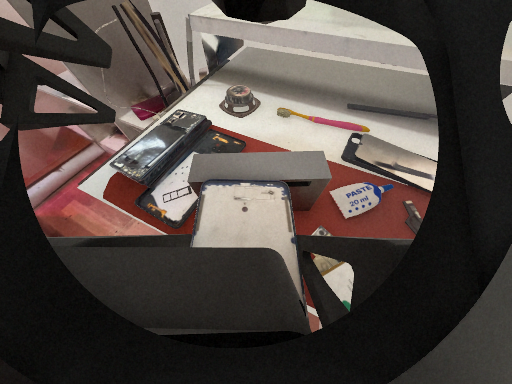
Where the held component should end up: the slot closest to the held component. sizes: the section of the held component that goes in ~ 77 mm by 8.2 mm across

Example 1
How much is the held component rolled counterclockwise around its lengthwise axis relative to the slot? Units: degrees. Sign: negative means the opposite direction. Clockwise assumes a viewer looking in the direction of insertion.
-5
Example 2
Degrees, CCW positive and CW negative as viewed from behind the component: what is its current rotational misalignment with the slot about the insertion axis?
-5°
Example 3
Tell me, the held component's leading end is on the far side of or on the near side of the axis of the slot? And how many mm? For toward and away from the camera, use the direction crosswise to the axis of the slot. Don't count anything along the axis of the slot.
Near side, 17.0 mm
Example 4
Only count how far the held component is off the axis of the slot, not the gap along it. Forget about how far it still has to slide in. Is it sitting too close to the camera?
Yes
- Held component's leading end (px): (245, 181)
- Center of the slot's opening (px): (272, 184)
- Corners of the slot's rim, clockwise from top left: (233, 183), (312, 181), (309, 186), (234, 188)
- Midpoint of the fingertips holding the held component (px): (245, 243)
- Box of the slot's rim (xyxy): [233, 181, 312, 188]
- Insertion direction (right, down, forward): [-0.02, -0.86, 0.50]
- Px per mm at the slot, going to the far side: 0.5
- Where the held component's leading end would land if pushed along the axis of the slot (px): (246, 176)
